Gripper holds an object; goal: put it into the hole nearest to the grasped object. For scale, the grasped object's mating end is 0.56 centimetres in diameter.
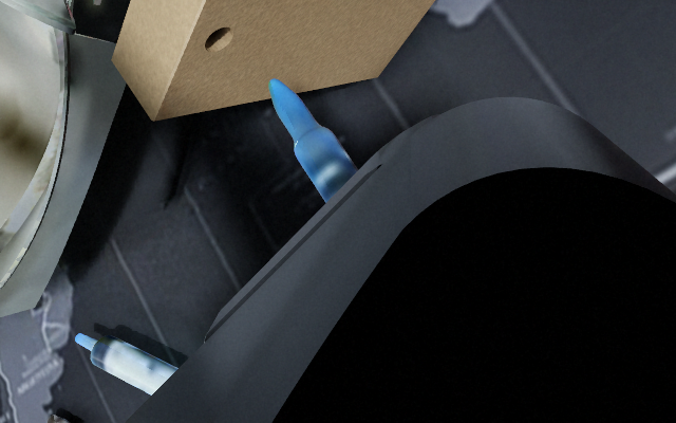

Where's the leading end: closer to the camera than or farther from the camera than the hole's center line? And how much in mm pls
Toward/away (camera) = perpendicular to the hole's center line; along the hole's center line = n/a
farther, 2.9 mm
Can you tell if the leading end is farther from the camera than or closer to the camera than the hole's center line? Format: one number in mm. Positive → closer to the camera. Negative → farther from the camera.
-2.9
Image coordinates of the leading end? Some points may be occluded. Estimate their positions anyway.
(271, 80)
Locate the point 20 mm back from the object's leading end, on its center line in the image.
(329, 160)
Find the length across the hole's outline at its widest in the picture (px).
33 px
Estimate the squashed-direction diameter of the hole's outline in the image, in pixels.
19 px
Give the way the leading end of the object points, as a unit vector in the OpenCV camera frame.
[-0.57, -0.79, 0.23]
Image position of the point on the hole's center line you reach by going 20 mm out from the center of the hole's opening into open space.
(275, 116)
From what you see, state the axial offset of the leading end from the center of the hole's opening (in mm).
12.1 mm
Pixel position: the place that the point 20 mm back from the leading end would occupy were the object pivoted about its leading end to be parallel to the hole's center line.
(330, 159)
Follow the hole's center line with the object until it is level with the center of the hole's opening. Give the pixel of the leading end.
(238, 35)
